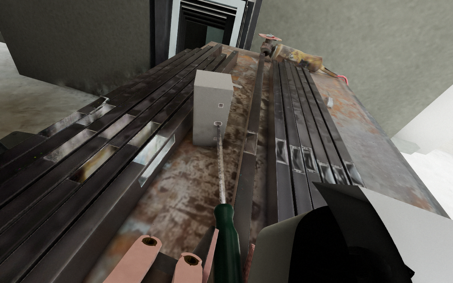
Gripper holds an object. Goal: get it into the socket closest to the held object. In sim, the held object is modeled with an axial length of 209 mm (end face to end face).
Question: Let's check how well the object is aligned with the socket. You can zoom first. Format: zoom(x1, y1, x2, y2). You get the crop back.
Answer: zoom(170, 70, 270, 170)
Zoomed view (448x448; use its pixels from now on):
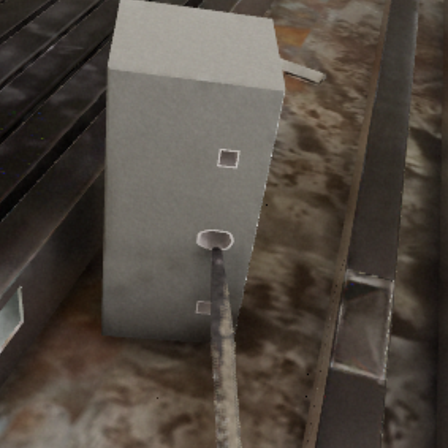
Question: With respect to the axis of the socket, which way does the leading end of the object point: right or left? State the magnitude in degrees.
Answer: Left, 1°
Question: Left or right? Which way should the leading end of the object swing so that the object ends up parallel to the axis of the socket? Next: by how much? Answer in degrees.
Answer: Right, 1°
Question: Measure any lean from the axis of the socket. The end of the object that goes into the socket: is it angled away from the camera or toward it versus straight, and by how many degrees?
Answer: Away from the camera, 2°
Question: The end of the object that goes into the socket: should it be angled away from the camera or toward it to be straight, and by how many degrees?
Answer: Toward the camera, 2°
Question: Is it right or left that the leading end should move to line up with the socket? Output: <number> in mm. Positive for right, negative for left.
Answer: 0
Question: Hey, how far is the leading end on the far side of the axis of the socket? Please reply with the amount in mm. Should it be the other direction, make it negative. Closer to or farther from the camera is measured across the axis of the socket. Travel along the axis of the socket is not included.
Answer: 3
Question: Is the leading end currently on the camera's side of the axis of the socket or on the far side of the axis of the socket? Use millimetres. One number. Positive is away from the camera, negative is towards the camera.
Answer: 3
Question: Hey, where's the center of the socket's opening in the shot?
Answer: (215, 240)
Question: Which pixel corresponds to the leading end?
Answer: (217, 248)
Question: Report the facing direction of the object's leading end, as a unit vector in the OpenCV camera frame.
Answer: [-0.07, -0.67, 0.74]
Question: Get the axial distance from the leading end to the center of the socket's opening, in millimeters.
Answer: 1 mm
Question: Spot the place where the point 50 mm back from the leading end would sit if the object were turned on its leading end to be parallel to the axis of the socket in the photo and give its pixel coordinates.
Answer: (220, 358)
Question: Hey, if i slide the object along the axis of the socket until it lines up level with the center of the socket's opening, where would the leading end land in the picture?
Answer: (217, 247)
